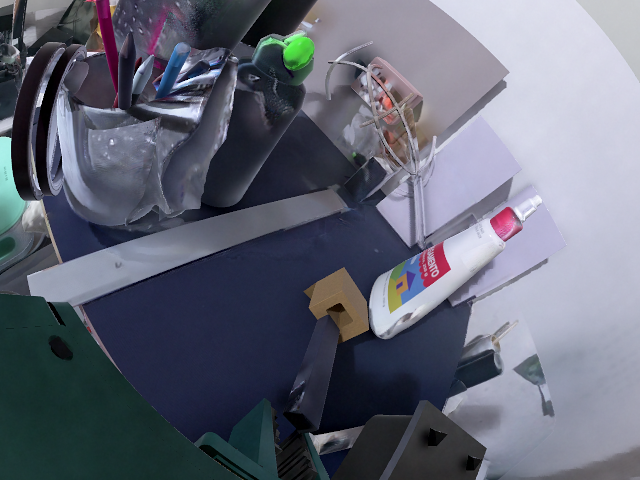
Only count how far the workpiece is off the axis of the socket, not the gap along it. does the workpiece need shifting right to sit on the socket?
yes
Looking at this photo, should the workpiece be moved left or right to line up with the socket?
It should be moved right.
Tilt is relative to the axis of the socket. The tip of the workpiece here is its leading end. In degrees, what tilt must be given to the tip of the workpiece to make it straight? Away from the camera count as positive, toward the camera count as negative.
-3°
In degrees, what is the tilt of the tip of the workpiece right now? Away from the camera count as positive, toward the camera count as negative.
+3°
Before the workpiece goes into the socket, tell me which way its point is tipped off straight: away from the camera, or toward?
Away
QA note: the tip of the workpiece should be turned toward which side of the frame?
Left
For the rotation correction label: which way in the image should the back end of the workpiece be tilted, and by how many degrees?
Right, 3°
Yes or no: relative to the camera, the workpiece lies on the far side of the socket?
Yes
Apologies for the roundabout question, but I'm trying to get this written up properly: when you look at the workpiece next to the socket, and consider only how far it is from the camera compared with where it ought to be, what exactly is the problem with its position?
It's too far from the camera
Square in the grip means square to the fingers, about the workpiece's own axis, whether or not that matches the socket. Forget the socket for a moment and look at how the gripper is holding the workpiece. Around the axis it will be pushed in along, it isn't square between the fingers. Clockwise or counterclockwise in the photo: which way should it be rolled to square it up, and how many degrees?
counterclockwise, 14 degrees
